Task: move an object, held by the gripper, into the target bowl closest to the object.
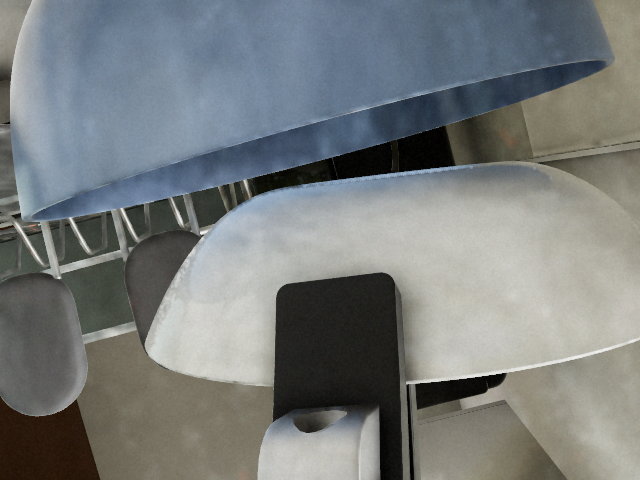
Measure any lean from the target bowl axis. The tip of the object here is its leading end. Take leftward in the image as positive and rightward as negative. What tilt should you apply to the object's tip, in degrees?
8°

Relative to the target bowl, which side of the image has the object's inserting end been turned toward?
Right

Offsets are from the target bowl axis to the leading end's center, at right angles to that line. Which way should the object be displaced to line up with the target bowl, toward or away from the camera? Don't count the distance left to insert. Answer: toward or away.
away

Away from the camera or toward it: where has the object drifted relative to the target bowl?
Toward it

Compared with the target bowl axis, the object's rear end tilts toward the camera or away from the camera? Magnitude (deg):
Away, 1 deg

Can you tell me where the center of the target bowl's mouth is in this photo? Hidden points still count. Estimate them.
(316, 147)

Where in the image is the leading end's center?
(391, 174)

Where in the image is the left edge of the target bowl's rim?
(60, 216)

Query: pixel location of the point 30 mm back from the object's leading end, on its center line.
(403, 286)

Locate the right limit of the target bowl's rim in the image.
(588, 75)

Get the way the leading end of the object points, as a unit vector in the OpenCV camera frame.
[-0.12, -0.99, -0.10]

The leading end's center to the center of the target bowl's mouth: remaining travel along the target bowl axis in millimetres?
13.4 mm

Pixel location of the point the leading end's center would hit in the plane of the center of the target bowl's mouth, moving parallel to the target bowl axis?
(379, 124)
